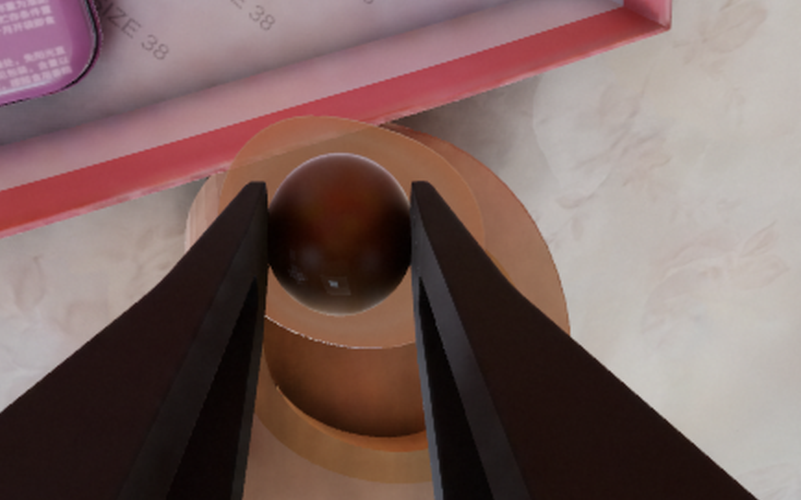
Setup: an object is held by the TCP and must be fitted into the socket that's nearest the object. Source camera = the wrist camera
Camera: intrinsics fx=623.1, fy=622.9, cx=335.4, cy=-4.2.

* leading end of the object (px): (349,222)
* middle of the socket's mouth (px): (386,326)
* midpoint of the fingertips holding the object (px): (339,209)
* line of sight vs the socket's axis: 16 degrees
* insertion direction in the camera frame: [-0.19, 0.37, 0.91]
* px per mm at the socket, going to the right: 4.7
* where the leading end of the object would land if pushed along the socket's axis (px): (329,226)
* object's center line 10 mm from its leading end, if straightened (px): (361,219)

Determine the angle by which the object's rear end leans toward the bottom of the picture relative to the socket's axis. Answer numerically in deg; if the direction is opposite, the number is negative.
6

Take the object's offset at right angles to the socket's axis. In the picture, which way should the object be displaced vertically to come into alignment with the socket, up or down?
Down

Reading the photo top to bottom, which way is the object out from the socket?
Toward the top

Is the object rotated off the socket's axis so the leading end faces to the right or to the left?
right

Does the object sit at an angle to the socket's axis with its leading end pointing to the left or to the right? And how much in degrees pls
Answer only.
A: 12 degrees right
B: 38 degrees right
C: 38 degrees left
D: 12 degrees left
A
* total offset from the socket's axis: 0.0228 m
